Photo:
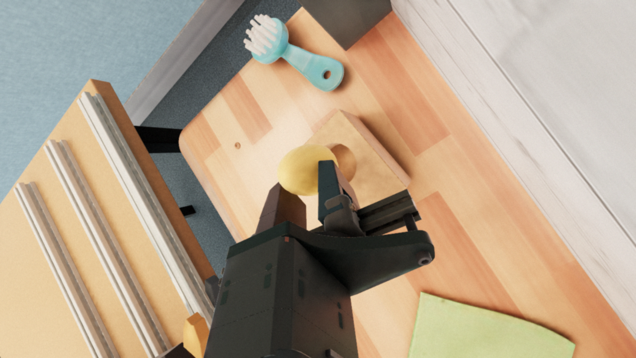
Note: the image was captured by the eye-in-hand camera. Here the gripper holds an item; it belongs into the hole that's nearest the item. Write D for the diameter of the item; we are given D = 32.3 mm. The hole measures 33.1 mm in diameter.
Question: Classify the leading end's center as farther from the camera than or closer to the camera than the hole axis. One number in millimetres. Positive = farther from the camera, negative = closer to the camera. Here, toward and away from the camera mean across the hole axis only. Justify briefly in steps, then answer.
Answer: Leading end at (314, 169), hole at (334, 165)
Gap along the axis ≈ 32.0 mm
Pushed straight in, it lands at (330, 166)
Its miss has a component of 3.9 px farther from the camera
Scale that way ≈ 1.28 px/mm
Offset = 3.9 / 1.28 = 3.0 mm
So: 3.0
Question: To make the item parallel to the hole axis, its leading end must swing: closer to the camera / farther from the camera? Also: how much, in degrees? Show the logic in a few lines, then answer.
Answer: If it were straight, the item would be seen about 23° from end-on
It's seen about 20° from end-on
Its back end leans 23 - 20 = 3° closer to the camera, so its leading end points farther from the camera
So: 3° closer
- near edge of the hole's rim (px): (356, 161)
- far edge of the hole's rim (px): (314, 169)
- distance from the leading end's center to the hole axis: 3.0 mm
